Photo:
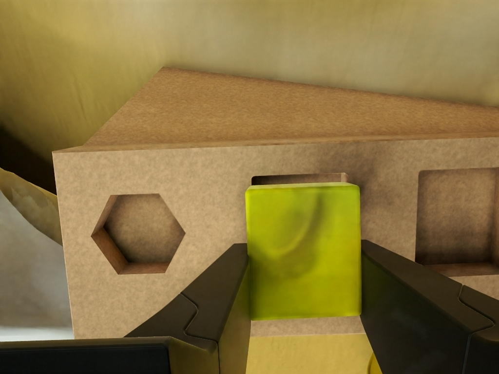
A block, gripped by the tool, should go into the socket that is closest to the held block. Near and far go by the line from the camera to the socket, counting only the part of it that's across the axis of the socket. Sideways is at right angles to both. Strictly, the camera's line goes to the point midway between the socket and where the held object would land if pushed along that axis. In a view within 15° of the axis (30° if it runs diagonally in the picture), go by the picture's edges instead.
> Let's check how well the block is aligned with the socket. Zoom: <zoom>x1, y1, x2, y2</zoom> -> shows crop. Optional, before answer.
<zoom>220, 130, 410, 320</zoom>
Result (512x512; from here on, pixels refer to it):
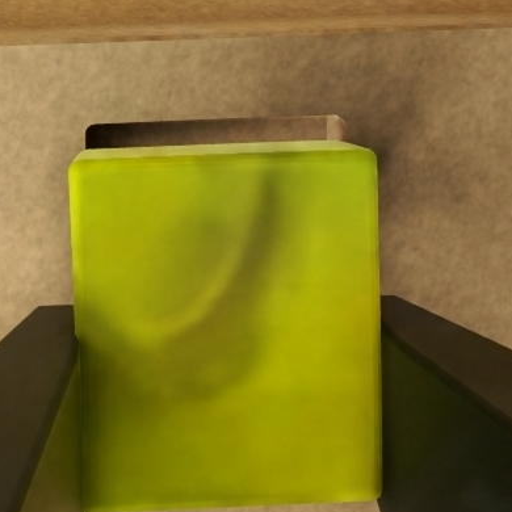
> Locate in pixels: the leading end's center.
[211, 297]
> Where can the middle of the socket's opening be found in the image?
[217, 267]
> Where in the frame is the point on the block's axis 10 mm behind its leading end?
[224, 321]
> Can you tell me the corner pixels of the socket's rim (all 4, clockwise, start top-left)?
[82, 123], [347, 114], [346, 405], [93, 413]
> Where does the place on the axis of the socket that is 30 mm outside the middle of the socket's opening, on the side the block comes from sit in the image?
[256, 362]
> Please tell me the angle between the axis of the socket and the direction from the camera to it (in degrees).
16.9
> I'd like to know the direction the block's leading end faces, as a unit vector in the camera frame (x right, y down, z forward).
[0.00, -0.10, 1.00]
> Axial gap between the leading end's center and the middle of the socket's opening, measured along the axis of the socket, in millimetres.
9.9 mm
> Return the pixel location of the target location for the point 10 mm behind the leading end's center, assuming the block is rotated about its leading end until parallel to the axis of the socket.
[222, 329]
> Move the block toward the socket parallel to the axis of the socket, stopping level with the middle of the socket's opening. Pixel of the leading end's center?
[202, 271]
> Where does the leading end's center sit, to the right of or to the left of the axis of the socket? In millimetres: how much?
1.7 mm left
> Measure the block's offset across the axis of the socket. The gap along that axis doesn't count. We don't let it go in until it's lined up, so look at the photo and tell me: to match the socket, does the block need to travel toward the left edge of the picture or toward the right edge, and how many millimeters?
Toward the right edge, 1.7 mm
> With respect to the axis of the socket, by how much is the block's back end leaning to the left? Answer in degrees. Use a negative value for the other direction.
-2.1
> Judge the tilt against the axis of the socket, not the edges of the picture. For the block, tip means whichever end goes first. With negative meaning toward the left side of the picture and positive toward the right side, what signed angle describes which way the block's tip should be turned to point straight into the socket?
+2.1°
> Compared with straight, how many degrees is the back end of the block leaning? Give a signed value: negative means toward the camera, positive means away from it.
-3.9°
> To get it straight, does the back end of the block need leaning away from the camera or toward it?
Away from the camera
